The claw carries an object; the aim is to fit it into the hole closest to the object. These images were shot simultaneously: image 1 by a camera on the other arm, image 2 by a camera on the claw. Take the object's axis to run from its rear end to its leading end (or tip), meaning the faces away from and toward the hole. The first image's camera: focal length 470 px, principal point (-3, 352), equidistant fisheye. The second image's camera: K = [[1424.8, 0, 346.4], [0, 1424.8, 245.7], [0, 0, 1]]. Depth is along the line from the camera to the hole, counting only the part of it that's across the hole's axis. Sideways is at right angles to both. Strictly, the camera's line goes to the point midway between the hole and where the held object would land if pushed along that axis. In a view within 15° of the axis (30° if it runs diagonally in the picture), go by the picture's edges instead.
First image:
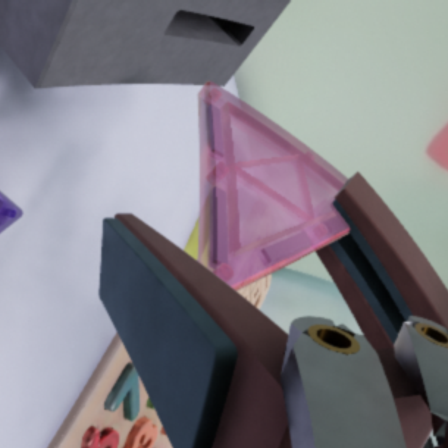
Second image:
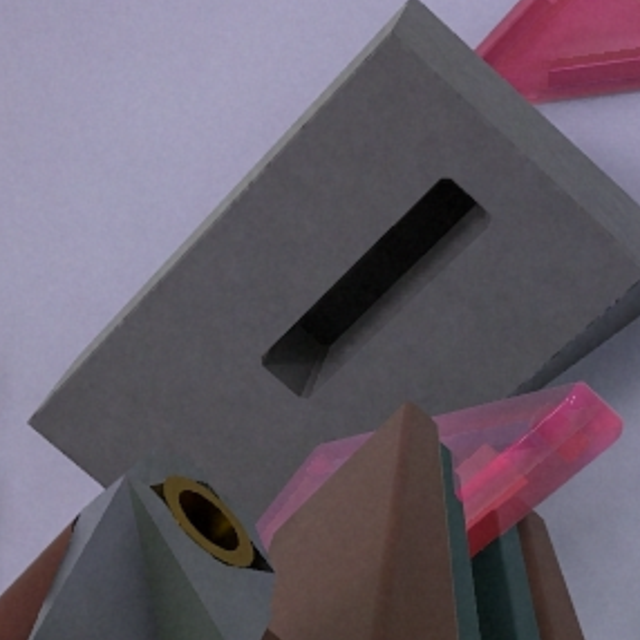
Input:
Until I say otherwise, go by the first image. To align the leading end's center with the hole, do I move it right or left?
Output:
right
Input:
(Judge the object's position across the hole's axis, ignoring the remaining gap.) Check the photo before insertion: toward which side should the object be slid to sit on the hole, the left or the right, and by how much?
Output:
The right, 14.6 mm
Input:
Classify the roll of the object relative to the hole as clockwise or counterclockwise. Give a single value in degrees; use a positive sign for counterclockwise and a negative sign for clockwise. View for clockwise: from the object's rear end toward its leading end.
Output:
-0.6
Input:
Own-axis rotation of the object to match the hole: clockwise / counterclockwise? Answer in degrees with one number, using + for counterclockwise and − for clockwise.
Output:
+0.6
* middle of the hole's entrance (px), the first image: (213, 29)
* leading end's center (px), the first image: (203, 87)
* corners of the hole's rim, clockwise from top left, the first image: (178, 9), (255, 26), (240, 46), (162, 34)
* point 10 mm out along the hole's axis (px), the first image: (235, 51)
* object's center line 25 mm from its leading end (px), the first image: (261, 155)
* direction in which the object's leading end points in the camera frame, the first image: [-0.45, -0.87, 0.22]
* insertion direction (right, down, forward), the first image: [-0.44, -0.87, 0.21]
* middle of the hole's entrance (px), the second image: (372, 292)
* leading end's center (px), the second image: (333, 459)
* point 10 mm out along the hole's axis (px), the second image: (361, 322)
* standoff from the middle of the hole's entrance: 16.8 mm
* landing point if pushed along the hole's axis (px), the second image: (354, 401)
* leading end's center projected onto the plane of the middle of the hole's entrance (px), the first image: (167, 48)
